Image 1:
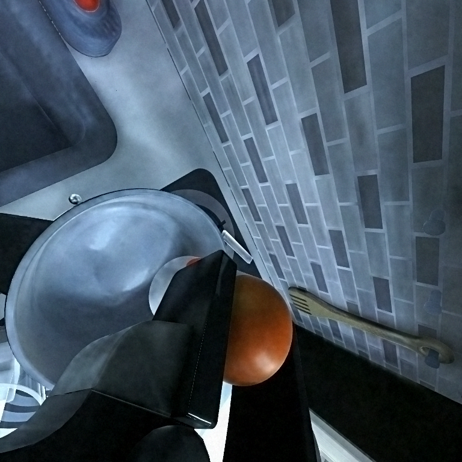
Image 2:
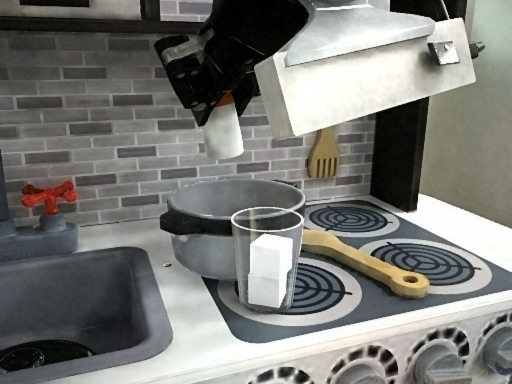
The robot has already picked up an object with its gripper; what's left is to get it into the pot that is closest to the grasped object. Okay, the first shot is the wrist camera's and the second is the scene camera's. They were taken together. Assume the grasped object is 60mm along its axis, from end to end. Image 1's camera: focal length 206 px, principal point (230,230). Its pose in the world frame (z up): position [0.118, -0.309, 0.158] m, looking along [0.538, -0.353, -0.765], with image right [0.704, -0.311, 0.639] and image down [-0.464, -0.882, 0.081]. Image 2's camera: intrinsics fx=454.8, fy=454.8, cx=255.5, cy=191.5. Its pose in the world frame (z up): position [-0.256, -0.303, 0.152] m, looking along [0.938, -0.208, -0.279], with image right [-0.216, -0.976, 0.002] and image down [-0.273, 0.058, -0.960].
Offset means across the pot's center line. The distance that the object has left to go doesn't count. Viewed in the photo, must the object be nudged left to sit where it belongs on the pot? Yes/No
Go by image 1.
Yes

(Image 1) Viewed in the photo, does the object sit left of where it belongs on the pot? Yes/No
No

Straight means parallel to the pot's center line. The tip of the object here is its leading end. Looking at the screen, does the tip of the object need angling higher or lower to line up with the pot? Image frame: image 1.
Higher

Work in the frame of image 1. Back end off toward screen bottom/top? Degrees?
Toward screen top, 6°

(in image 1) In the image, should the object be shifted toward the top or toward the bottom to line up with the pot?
Toward the bottom

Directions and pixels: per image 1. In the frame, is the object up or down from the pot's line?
It's up from the line in the frame.
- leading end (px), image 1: (184,290)
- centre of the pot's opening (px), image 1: (152,291)
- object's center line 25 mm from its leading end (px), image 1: (208,305)
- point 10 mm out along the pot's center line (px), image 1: (159,296)
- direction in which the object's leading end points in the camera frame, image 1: [-0.55, 0.02, 0.83]
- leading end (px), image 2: (225,154)
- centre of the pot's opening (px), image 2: (236,194)
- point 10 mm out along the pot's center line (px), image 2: (236,184)
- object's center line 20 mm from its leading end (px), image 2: (221,132)
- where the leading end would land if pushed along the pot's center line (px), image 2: (225,193)
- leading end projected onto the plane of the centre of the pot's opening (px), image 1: (157,272)
